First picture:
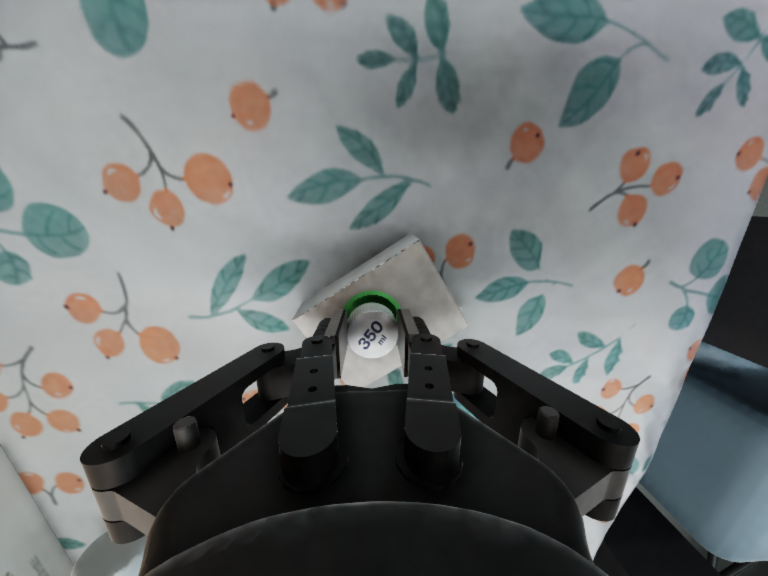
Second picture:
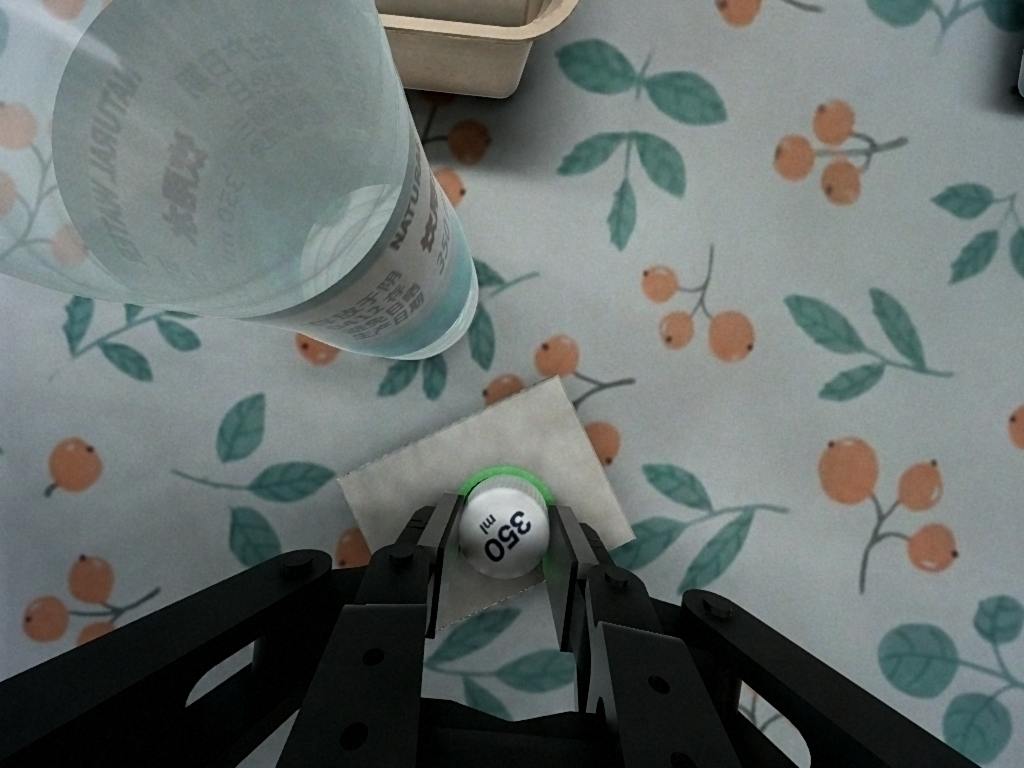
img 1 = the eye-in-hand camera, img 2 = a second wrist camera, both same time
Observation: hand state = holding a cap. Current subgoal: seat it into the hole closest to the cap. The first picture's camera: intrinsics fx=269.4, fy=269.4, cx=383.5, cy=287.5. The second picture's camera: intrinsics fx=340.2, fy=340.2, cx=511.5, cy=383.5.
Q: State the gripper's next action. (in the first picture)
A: Move the cap 3 mm closer to the camera. Then guide it straight in.
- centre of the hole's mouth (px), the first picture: [372, 319]
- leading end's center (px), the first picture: [371, 325]
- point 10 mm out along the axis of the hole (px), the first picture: [372, 327]
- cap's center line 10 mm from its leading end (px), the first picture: [372, 332]
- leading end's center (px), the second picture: [505, 515]
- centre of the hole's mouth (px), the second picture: [504, 519]
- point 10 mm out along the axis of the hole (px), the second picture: [502, 531]
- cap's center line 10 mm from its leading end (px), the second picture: [504, 528]
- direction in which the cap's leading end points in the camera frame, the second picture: [0.03, -0.04, 1.00]
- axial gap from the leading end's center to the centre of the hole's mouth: 2 mm
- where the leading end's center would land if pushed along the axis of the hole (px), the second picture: [505, 512]
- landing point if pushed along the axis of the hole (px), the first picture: [371, 323]
